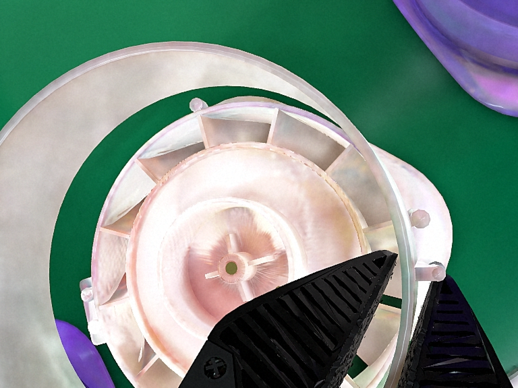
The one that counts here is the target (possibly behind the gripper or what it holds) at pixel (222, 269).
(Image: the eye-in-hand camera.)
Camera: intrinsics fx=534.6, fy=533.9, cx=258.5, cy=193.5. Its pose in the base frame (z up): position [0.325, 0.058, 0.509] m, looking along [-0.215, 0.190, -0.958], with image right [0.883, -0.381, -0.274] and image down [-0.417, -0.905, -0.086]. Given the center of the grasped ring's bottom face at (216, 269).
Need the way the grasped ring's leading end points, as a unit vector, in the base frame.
[-0.05, 0.03, -1.00]
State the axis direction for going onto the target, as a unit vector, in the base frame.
[0.00, 0.00, -1.00]
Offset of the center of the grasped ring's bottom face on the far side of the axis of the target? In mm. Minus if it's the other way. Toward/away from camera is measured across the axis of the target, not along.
-0.7
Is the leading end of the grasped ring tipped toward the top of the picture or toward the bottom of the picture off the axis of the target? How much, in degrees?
Up, 1°
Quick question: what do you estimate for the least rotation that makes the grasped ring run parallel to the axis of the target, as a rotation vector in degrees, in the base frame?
[-2, -3, 0]
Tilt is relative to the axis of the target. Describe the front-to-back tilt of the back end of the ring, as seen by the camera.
Leaning toward the camera
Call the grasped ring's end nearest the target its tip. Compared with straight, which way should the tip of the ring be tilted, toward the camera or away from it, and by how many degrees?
Toward the camera, 3°
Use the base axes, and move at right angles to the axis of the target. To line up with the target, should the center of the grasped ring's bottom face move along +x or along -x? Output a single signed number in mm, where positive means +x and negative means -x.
-0.7
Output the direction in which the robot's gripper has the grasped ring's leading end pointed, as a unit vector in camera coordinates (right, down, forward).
[0.21, 0.08, 0.97]
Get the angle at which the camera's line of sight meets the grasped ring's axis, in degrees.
17°
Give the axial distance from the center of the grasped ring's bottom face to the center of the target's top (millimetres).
7.0 mm
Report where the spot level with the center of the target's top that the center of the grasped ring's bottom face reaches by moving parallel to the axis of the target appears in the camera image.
(224, 268)
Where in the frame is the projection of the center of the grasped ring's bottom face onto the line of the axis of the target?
(215, 270)
